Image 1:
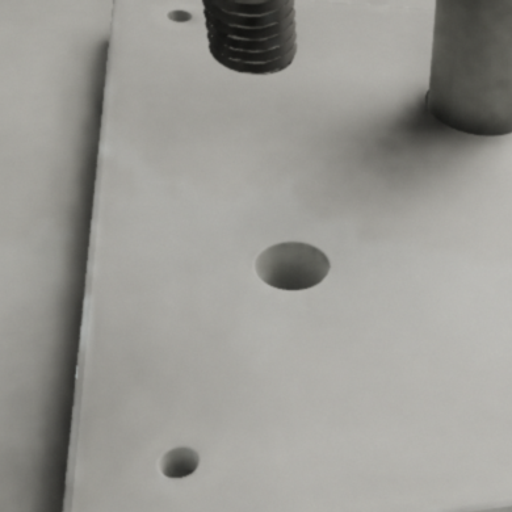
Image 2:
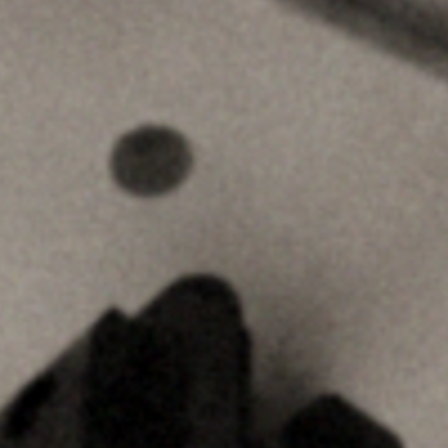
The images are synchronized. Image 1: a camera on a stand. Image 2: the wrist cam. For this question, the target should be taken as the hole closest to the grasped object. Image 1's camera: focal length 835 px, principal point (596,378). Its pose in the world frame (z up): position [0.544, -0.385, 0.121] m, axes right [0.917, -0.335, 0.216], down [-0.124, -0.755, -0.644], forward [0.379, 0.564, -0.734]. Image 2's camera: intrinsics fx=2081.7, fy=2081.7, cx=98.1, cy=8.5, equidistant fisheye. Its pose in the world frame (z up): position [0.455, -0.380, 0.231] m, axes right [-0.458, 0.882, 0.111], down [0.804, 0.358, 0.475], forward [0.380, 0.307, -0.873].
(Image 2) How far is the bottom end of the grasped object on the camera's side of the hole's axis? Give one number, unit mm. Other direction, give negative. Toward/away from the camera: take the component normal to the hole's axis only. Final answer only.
2.2
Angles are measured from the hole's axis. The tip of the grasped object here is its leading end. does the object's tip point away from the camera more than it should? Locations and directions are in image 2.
yes
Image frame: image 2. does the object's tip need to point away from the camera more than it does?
no
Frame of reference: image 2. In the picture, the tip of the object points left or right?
right
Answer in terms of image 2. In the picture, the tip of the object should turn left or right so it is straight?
left
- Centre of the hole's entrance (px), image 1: (292,264)
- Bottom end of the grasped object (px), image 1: (254,51)
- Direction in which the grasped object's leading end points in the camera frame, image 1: [-0.24, 0.54, 0.80]
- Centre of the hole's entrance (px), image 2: (151,161)
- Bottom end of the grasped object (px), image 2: (197,308)
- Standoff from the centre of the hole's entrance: 29.8 mm
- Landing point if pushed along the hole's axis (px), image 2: (155,142)
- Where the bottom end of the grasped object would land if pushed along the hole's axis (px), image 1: (273,270)
